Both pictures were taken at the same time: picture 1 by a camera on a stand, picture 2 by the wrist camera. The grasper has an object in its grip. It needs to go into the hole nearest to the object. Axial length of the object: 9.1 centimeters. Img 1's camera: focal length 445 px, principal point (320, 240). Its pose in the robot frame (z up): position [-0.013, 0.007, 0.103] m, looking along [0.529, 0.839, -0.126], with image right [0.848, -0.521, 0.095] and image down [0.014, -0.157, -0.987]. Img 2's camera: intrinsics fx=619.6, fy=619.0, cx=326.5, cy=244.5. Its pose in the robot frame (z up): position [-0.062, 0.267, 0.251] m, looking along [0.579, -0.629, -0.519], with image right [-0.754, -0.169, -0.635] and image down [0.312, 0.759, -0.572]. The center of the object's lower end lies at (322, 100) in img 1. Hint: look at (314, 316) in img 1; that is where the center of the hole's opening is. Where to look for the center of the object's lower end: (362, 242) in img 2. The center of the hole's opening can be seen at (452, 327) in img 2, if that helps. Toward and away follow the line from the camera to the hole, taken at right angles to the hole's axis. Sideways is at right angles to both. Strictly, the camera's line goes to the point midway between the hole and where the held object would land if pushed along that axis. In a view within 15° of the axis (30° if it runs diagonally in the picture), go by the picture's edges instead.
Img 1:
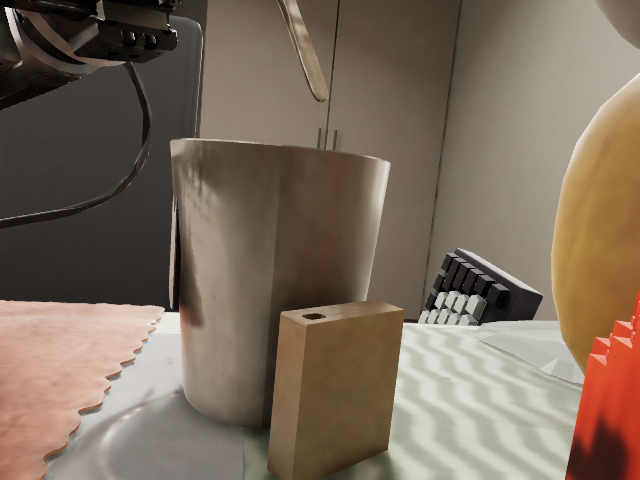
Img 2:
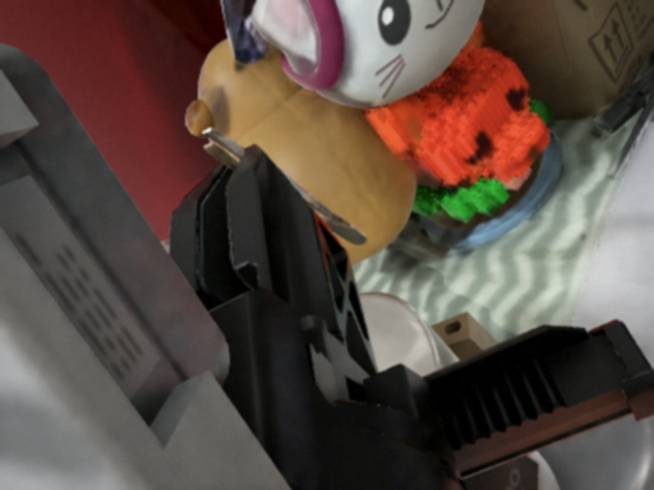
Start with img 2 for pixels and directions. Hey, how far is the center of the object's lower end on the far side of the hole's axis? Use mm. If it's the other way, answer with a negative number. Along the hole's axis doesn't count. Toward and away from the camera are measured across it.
-3.8
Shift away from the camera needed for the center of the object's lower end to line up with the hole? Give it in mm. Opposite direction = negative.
+3.8
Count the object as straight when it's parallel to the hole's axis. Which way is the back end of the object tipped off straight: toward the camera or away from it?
The back end is tipped toward the camera.
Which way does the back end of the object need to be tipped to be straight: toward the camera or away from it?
The back end needs to be tipped away from the camera.
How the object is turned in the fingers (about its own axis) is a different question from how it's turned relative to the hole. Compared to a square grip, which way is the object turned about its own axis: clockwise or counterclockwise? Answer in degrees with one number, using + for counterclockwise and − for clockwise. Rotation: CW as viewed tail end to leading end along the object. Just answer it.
-10
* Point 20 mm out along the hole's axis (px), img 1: (320, 253)
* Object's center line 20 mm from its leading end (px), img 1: (300, 40)
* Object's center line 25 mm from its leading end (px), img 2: (331, 221)
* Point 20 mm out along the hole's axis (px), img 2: (426, 303)
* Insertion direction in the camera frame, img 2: [0.64, 0.57, 0.52]
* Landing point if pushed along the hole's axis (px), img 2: (457, 332)
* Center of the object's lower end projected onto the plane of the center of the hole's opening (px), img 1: (302, 314)
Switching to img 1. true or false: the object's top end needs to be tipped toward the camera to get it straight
true
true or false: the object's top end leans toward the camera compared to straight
false
